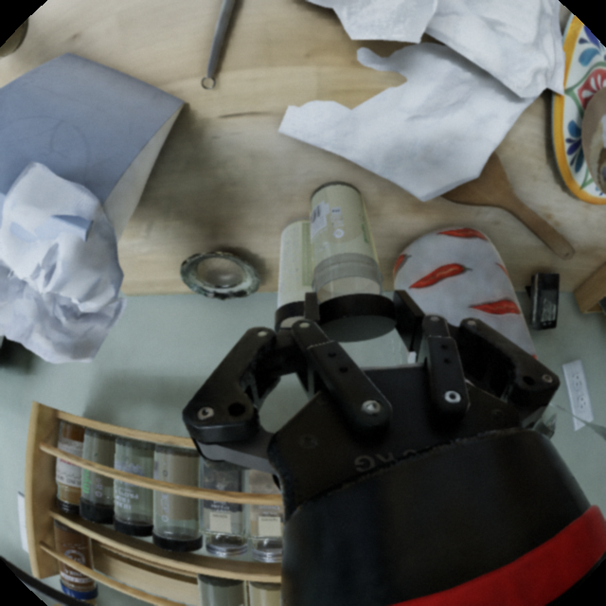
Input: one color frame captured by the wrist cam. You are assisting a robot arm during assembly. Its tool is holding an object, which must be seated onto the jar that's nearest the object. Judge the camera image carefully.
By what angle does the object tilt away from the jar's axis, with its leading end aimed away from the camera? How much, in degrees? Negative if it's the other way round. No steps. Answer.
-5.1
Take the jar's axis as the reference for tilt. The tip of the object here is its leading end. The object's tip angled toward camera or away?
toward
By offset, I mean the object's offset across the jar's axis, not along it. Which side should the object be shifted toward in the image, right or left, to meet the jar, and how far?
Left, 1.9 mm
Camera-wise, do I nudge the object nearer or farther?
farther
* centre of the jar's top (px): (348, 295)
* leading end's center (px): (353, 311)
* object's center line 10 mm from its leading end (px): (355, 326)
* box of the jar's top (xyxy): [313, 275, 383, 311]
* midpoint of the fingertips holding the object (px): (354, 303)
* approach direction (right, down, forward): [-0.01, -0.87, 0.50]
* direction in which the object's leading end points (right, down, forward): [-0.03, -0.91, 0.42]
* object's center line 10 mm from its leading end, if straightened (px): (355, 325)
